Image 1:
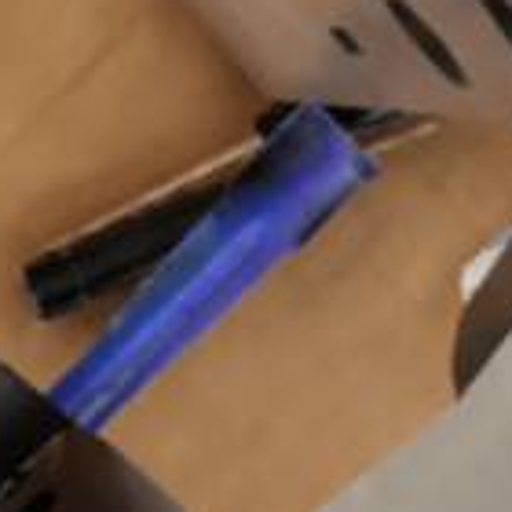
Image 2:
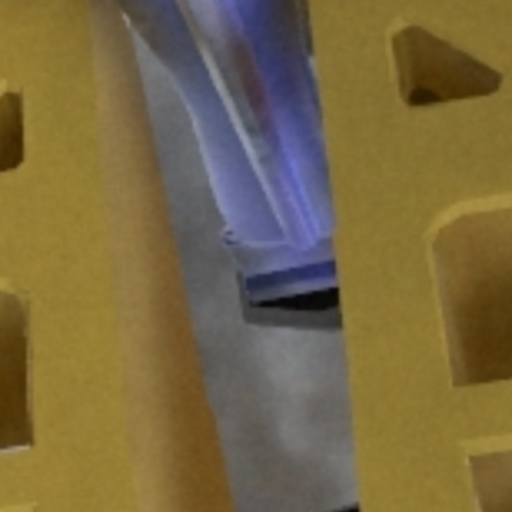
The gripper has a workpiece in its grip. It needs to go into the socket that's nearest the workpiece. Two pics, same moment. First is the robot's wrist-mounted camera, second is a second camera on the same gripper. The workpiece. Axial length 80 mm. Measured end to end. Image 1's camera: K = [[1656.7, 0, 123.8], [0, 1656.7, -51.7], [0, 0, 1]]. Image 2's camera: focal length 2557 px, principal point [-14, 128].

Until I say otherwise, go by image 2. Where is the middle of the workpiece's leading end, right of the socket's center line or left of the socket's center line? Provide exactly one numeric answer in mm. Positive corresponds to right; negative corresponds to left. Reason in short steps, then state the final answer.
Leading end at [322, 270], socket at [331, 286]
Gap along the axis ≈ 13.9 mm
Pushed straight in, it lands at [315, 266]
Its miss has a component of 16.3 px left
Scale that way ≈ 12.81 px/mm
Offset = 16.3 / 12.81 = 1.3 mm
Answer: -1.3

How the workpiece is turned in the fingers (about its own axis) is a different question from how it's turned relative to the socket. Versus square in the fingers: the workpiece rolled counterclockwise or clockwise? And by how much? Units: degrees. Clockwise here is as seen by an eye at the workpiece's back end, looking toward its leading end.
1° counterclockwise

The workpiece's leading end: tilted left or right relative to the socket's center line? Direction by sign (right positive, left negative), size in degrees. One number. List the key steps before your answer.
Leading end at [322, 270]
50 mm back along its center line: [233, 58]
If it were straight, that would be at [363, 290]
The difference has a component of 127.1 px left
At about 18.51 px/mm, that's 127.1 / 18.51 = 6.9 mm
Its back end leans asin(6.9 / 50) = 8° that way, so its leading end points right
Answer: 8

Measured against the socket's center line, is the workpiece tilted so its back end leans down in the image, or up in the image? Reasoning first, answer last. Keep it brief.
Leading end at [322, 270]
50 mm back along its center line: [233, 58]
If it were straight, that would be at [363, 290]
The difference has a component of 232.1 px up in the image
At about 18.27 px/mm, that's 232.1 / 18.27 = 12.7 mm
Its back end leans asin(12.7 / 50) = 15° that way, so its leading end points down in the image
Answer: Up

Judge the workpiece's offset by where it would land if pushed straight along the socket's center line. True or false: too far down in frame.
False

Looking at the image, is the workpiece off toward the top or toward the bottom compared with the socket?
It's off toward the top of the image.
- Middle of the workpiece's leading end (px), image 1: [346, 132]
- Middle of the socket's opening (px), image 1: [428, 42]
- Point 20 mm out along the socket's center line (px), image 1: [311, 165]
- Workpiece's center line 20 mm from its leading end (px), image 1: [222, 260]
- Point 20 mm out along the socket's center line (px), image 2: [344, 293]
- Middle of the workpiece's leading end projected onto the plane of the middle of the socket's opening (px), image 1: [426, 48]

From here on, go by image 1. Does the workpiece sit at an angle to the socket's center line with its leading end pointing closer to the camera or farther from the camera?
Closer

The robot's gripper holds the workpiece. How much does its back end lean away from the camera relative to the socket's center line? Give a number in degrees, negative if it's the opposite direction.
17
